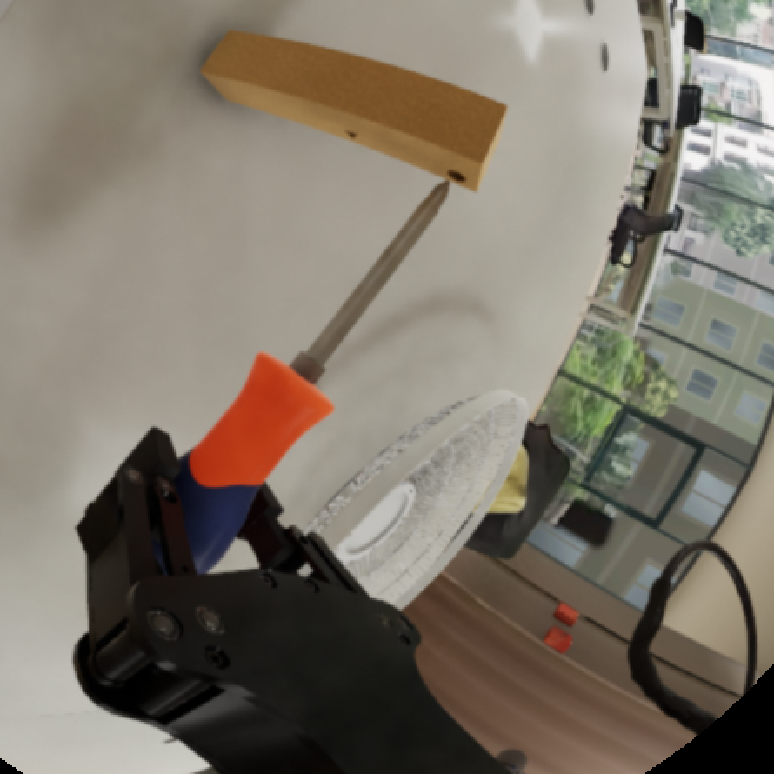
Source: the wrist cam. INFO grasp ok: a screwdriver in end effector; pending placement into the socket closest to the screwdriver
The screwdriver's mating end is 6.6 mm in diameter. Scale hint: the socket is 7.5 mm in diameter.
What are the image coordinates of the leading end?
[448, 181]
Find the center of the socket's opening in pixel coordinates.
[456, 176]
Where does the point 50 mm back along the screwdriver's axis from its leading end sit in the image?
[364, 294]
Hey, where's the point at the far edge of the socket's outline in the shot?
[454, 179]
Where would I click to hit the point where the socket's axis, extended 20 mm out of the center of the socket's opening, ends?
[433, 224]
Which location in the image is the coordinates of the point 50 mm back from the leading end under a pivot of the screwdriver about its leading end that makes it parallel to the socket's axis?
[383, 310]
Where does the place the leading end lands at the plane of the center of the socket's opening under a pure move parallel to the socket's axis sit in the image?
[453, 172]
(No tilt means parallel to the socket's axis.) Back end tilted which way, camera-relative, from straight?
Toward the camera.
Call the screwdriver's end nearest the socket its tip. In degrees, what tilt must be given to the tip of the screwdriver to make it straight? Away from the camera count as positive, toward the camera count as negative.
-11°
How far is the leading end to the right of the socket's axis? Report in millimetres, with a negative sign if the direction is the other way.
-1.7
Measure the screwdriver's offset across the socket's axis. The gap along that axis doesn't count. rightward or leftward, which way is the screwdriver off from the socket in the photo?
leftward
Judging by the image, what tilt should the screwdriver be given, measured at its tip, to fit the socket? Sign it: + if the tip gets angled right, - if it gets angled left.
-9°
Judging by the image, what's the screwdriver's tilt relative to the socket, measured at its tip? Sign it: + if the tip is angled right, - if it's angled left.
9°
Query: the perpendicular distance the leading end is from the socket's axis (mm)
2.6 mm
